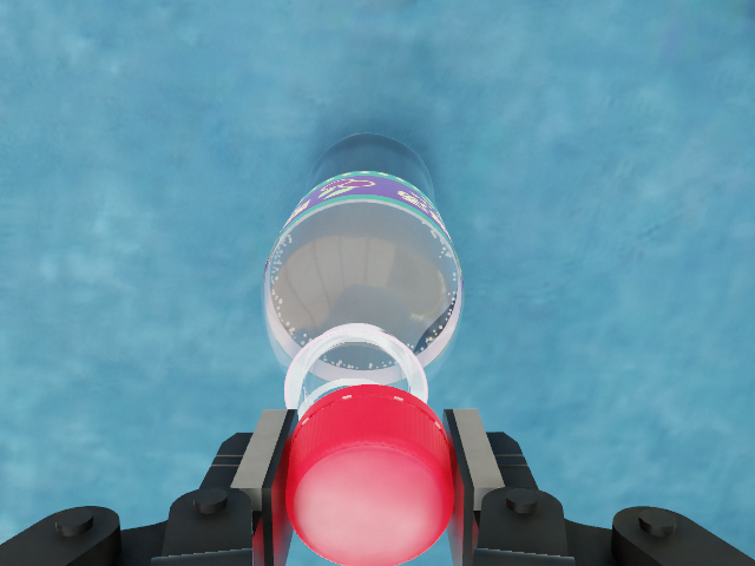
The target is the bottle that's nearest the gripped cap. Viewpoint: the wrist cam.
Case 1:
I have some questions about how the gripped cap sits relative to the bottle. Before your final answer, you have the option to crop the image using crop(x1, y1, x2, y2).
crop(250, 280, 530, 560)
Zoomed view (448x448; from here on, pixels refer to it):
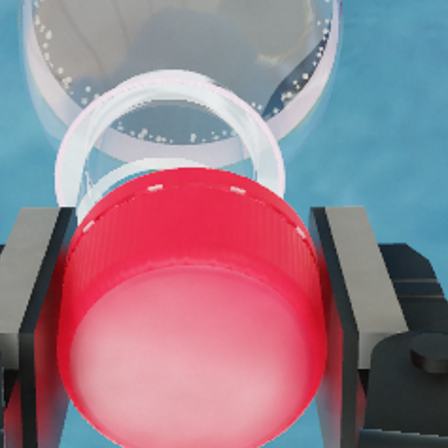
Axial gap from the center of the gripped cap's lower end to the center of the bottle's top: 11.2 mm
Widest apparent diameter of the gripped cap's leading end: 251 px
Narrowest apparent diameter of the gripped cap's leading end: 206 px
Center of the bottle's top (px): (165, 242)

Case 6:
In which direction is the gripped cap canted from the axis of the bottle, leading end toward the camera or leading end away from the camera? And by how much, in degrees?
Toward, 4.1°
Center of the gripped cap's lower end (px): (191, 274)
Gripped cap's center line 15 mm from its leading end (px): (192, 355)
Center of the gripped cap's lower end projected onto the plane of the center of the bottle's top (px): (193, 228)

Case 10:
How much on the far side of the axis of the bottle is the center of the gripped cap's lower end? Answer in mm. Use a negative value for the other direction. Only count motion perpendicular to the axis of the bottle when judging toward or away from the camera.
-2.3
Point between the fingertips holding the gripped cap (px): (192, 297)
